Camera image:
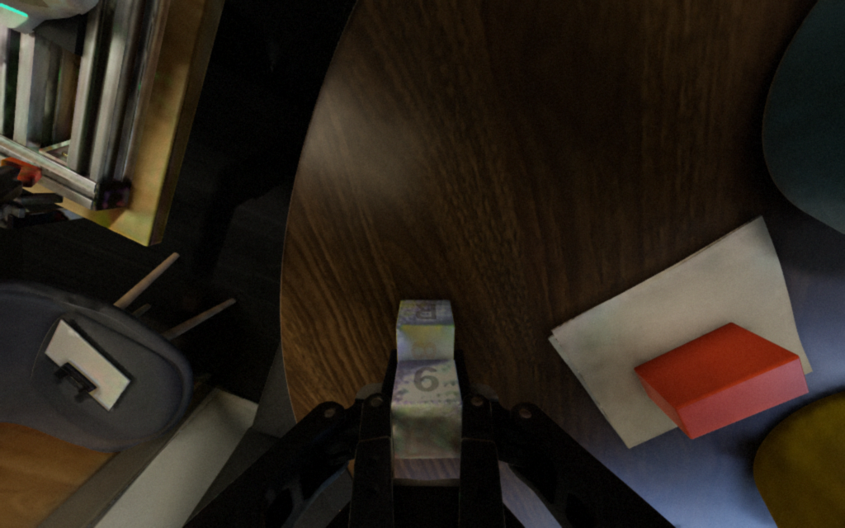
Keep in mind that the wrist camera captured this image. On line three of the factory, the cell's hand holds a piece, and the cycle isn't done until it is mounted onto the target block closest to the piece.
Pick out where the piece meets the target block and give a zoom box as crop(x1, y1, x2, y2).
crop(330, 270, 510, 450)
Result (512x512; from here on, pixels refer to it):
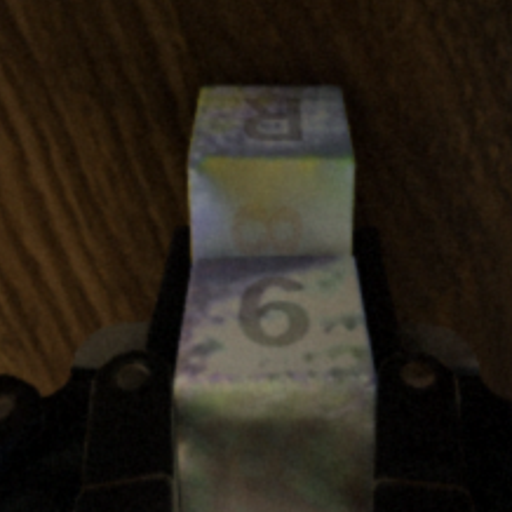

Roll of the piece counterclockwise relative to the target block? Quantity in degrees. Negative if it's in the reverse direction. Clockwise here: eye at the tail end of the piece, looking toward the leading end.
0.7

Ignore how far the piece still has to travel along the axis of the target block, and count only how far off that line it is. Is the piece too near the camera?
No

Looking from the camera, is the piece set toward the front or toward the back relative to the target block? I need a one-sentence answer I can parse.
It is set toward the back.

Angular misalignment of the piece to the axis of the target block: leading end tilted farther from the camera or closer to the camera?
Farther

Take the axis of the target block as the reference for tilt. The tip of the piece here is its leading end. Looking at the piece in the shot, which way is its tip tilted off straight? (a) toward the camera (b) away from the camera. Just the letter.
b

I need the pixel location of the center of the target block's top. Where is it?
(271, 230)

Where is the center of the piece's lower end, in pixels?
(274, 322)

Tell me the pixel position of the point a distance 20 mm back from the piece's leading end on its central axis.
(275, 407)

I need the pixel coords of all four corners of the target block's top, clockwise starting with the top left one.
(185, 160), (356, 159), (351, 296), (192, 297)

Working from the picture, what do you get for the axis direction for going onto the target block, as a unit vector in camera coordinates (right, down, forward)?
[0.00, -0.33, 0.94]

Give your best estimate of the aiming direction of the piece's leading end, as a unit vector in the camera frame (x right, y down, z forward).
[0.01, -0.27, 0.96]

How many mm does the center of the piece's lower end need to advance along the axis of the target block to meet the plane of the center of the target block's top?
2 mm

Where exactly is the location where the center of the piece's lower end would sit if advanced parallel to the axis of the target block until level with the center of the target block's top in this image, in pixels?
(274, 316)

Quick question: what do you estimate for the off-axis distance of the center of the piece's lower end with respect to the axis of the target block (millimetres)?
19
